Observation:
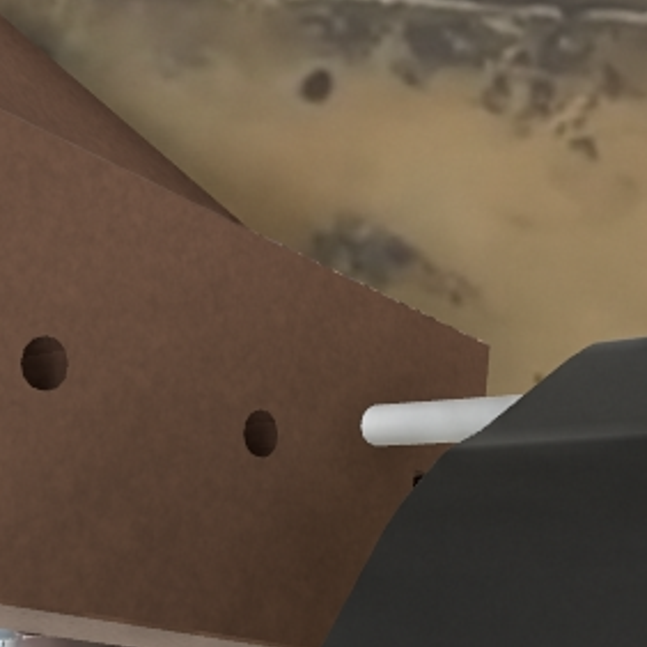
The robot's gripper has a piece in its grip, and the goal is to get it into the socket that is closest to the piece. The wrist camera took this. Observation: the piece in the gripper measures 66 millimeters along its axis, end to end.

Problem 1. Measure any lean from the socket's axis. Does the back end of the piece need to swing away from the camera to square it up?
Yes
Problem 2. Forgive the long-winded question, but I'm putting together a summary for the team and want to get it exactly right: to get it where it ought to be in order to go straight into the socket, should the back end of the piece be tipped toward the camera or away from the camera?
Away
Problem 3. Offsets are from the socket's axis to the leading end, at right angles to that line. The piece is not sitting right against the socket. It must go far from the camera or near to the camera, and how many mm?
Far from the camera, by 2.8 mm.
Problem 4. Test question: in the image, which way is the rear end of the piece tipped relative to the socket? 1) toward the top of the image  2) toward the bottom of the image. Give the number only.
2
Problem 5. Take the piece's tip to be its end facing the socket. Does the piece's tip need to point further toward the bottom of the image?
Yes
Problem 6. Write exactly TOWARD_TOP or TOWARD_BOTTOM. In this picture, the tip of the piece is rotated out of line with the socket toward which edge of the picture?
TOWARD_TOP
